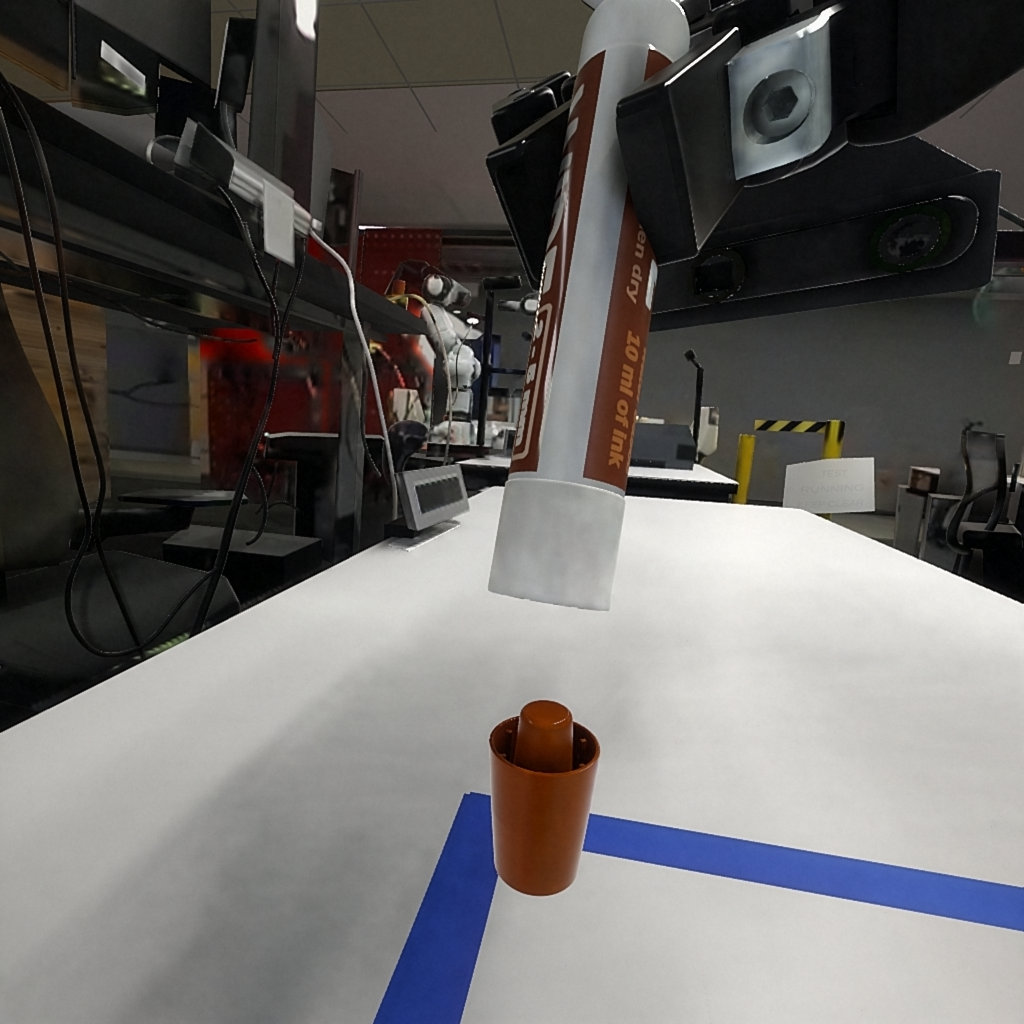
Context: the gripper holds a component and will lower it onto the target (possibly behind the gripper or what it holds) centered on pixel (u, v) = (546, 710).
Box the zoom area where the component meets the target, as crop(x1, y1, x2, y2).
crop(260, 490, 770, 1000)
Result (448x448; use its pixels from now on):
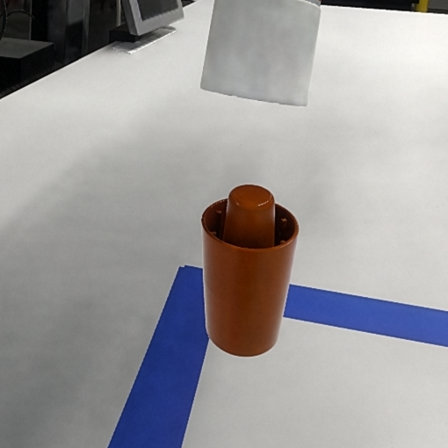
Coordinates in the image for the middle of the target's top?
(251, 193)
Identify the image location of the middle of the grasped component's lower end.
(252, 97)
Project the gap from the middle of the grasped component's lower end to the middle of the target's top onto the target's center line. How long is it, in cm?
2.2 cm
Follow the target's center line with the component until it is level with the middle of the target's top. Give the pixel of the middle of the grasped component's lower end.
(244, 220)
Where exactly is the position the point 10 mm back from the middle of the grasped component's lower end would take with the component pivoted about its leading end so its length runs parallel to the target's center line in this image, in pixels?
(256, 38)
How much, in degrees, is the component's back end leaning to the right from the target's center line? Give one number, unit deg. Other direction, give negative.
5
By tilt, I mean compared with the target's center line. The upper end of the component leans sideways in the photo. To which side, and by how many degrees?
Right, 5°
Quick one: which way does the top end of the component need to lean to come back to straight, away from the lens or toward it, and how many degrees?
Toward the lens, 16°
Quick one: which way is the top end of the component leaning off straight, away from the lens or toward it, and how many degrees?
Away from the lens, 16°
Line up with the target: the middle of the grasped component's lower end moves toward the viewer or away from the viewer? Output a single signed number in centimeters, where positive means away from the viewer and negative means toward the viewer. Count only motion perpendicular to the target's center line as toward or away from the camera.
0.9
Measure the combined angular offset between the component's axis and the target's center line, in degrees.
16 deg
